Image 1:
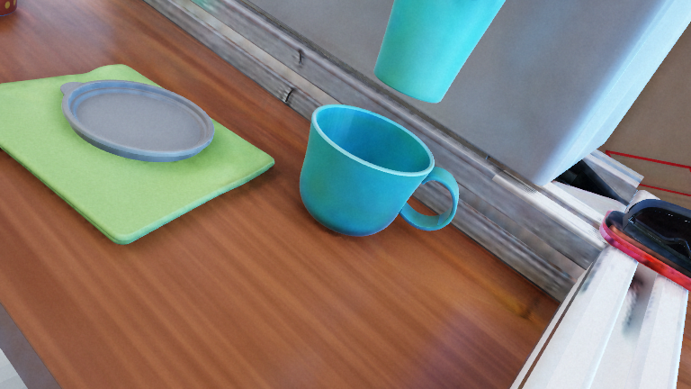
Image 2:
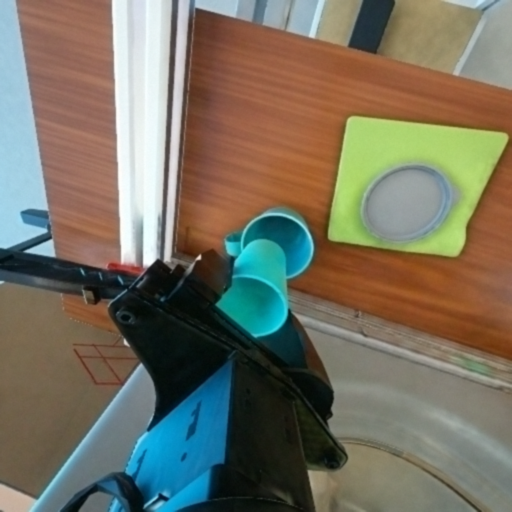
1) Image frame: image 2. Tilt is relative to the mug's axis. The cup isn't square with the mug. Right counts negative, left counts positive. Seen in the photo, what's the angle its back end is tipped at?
-2°
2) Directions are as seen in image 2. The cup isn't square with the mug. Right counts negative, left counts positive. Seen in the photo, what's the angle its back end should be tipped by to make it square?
2°
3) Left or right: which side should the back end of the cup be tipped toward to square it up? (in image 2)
Left
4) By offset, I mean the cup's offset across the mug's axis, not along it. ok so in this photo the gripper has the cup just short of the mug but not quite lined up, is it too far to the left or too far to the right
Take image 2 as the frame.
too far to the left
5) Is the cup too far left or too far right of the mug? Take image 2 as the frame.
left
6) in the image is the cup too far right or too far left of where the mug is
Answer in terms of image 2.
too far left
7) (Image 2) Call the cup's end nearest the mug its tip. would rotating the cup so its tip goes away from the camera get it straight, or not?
yes
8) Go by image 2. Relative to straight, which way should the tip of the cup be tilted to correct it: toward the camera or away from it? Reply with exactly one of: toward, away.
away
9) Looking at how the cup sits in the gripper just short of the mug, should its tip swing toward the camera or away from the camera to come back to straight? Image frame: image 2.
Its tip should swing 3° away from the camera.
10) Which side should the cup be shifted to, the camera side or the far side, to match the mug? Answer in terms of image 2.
The far side, 4 mm.
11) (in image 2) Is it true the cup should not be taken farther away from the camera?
No
